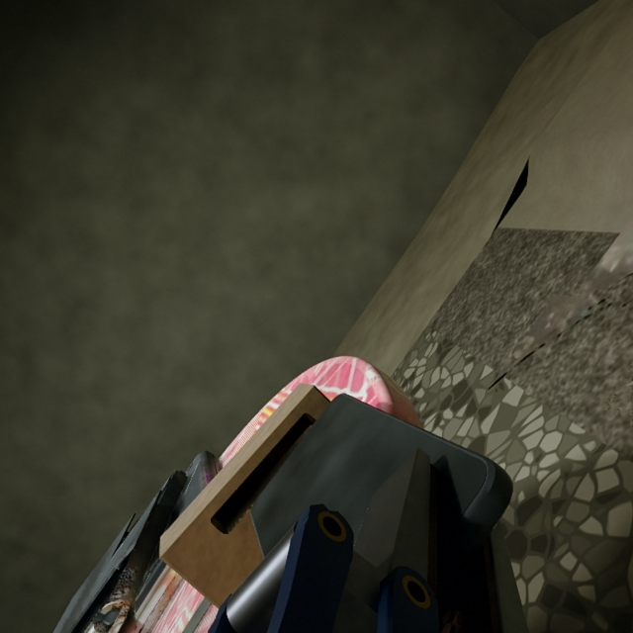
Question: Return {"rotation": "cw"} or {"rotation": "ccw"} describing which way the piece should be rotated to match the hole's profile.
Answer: {"rotation": "cw"}
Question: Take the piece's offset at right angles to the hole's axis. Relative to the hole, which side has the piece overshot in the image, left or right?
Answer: Right
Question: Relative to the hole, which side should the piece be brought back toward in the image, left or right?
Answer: Left
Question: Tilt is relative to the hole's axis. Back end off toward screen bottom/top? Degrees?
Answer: Toward screen bottom, 4°
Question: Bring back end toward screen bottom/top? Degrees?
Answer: Toward screen top, 4°
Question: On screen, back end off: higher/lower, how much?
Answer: Lower, 4°
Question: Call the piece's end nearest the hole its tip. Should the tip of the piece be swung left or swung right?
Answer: It should be swung left.
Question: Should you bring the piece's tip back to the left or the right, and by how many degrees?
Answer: The left, 2°
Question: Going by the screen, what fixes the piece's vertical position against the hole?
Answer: Bring it lower
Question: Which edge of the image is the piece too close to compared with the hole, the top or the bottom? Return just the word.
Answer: top
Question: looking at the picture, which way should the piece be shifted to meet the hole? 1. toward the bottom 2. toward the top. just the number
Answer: 1
